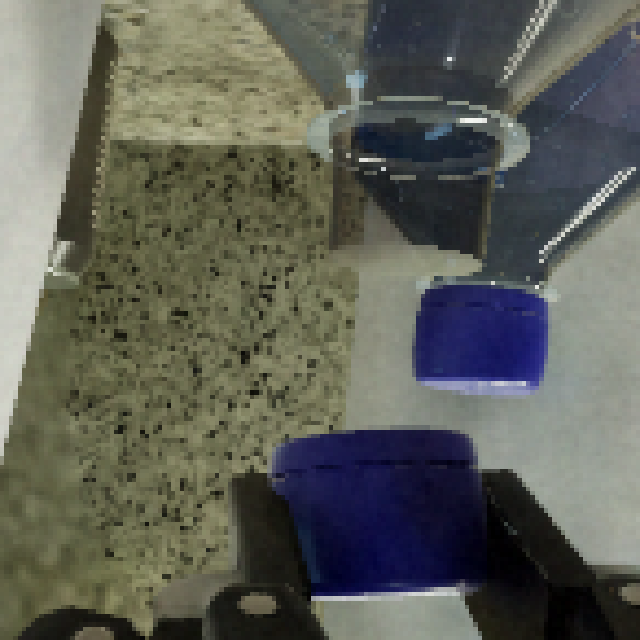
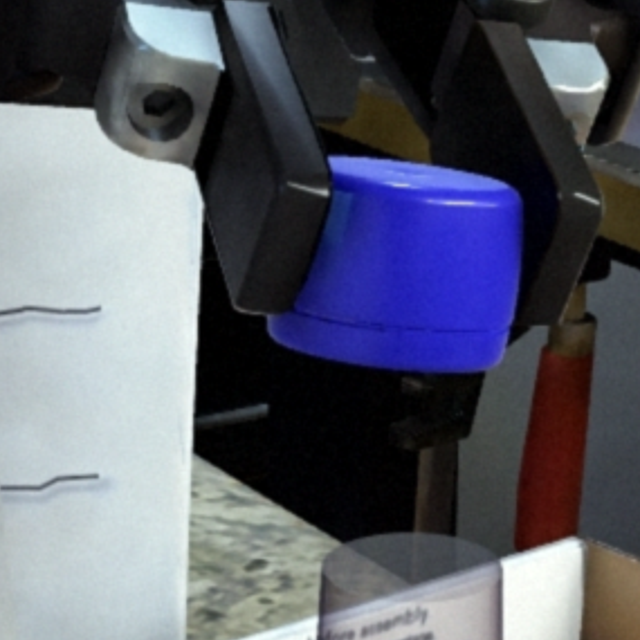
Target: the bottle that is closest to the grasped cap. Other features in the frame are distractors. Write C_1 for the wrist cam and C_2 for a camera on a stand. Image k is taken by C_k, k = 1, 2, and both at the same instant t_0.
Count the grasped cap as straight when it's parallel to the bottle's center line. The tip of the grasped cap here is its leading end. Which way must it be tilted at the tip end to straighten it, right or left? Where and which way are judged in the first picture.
right

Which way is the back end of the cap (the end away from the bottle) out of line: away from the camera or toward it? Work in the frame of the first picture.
Toward it

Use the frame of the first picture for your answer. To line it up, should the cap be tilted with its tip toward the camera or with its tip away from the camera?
Tilt it 4.5° with its tip toward the camera.

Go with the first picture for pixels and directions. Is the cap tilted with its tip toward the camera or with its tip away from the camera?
It's tilted 4.5° with its tip away from the camera.

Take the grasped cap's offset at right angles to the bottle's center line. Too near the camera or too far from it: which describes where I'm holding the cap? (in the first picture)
Too near the camera.

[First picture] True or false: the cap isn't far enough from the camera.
True

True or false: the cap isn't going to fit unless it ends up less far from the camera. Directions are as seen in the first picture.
False

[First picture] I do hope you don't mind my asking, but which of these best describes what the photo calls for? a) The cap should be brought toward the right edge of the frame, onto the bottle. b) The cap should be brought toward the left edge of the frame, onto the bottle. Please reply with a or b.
a
